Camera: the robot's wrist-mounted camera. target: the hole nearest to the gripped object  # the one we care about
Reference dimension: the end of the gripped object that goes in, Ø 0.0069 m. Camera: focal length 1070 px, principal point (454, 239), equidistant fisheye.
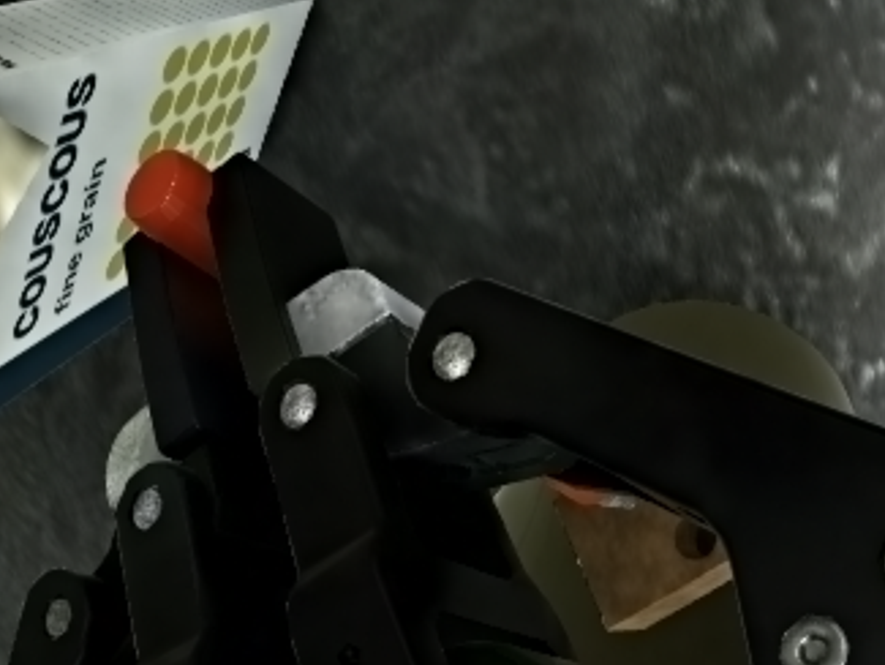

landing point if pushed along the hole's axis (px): (691, 515)
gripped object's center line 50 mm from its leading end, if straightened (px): (510, 485)
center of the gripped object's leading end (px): (636, 506)
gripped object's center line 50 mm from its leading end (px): (528, 437)
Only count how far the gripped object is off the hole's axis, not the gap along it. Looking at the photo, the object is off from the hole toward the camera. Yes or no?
No
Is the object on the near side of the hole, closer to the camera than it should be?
No
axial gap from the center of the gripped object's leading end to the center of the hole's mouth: 28.6 mm
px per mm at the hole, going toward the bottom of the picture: 3.9
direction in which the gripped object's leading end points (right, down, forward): [0.55, 0.46, 0.69]
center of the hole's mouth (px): (695, 536)
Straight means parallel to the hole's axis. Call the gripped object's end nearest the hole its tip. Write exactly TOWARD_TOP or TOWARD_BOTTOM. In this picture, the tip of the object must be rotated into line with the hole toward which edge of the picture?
TOWARD_TOP
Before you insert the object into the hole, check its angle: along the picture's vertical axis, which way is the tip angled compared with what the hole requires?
Down
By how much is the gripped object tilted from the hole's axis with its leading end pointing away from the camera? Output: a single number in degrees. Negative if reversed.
+2
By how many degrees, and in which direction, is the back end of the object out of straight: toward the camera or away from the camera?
2°, toward the camera
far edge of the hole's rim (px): (674, 533)
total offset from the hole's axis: 5.7 mm
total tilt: 11°
